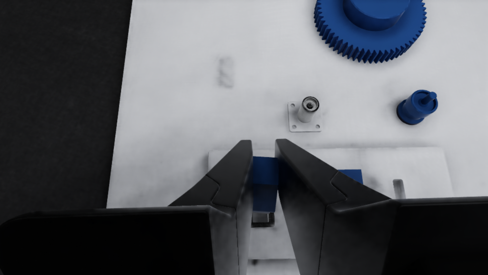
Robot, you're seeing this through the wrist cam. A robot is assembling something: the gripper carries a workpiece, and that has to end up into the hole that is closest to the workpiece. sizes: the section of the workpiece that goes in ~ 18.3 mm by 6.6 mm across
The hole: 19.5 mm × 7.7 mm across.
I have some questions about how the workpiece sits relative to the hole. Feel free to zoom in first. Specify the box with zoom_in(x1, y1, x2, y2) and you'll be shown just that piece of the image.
zoom_in(200, 130, 300, 230)
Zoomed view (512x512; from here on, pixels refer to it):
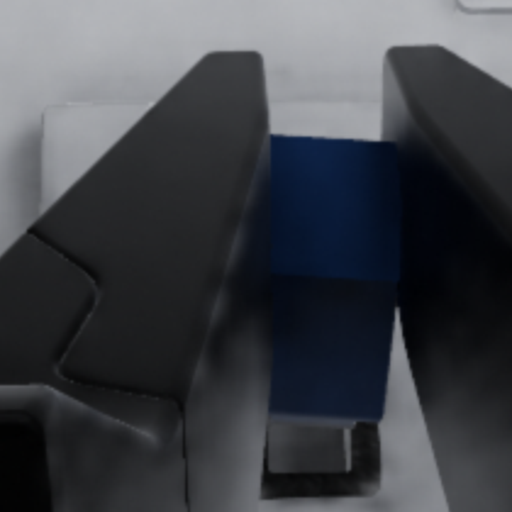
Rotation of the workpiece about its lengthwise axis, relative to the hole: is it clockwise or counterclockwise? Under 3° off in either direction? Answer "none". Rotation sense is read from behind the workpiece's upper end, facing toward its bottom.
Clockwise
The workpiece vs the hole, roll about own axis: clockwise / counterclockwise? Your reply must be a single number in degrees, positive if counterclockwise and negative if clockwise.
-5
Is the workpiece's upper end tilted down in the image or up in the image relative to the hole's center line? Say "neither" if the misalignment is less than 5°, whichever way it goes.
Up
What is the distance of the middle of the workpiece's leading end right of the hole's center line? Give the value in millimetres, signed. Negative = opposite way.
0.1
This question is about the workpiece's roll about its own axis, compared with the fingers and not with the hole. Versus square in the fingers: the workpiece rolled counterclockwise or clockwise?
Clockwise
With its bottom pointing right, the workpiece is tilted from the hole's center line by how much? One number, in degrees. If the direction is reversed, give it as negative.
1
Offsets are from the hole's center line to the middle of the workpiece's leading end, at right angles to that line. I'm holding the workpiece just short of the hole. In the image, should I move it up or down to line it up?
down
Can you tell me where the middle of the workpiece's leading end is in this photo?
(317, 312)
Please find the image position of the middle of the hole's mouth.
(306, 362)
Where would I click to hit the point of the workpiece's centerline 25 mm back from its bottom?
(331, 213)
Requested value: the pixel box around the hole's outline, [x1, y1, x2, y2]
[262, 256, 353, 474]
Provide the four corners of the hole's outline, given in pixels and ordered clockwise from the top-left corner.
(262, 257), (344, 256), (353, 472), (267, 474)
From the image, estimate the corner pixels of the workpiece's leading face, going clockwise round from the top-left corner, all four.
(282, 203), (361, 208), (353, 429), (270, 423)
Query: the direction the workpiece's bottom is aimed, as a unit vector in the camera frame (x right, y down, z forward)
[0.02, 0.43, 0.90]
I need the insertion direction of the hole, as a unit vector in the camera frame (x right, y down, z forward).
[0.01, 0.31, 0.95]
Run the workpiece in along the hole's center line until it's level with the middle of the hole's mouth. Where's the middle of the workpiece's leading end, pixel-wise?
(307, 339)
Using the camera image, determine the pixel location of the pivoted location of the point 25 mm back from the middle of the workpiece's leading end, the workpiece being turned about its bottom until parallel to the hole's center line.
(336, 257)
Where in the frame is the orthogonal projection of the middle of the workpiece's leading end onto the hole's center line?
(316, 339)
